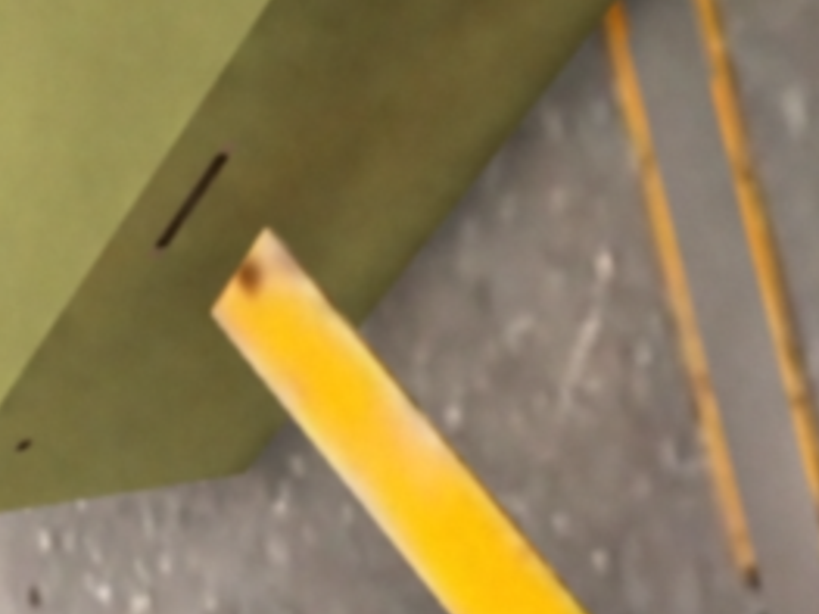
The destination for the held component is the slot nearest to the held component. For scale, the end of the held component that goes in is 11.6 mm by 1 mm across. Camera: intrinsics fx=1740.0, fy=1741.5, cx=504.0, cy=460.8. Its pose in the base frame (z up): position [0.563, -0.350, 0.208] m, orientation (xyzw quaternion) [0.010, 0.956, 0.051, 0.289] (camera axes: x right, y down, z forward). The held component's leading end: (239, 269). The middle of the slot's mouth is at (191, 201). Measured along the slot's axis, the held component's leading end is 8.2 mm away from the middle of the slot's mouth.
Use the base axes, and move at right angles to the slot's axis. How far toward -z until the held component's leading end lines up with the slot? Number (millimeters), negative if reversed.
-0.7
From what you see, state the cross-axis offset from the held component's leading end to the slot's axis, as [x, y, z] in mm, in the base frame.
[-0.6, -0.6, 0.7]
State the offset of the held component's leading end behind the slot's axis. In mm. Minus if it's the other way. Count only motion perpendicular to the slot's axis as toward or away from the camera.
1.1
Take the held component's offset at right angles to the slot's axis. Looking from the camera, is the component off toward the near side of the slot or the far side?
Far side
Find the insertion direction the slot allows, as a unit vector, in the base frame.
[0.67, -0.74, 0.00]
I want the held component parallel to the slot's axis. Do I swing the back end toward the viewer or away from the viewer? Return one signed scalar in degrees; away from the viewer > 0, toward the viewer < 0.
-1
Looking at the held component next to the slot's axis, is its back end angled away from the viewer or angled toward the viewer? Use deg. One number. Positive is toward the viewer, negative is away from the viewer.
-1
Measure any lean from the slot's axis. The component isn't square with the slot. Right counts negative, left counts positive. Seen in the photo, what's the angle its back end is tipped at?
-2°
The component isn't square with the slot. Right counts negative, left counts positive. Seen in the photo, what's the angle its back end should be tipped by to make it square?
2°
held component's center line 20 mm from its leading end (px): (365, 422)
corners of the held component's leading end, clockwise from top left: (264, 225), (272, 225), (215, 310), (208, 311)
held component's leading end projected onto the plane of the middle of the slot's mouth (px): (192, 208)
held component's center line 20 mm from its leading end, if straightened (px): (359, 425)
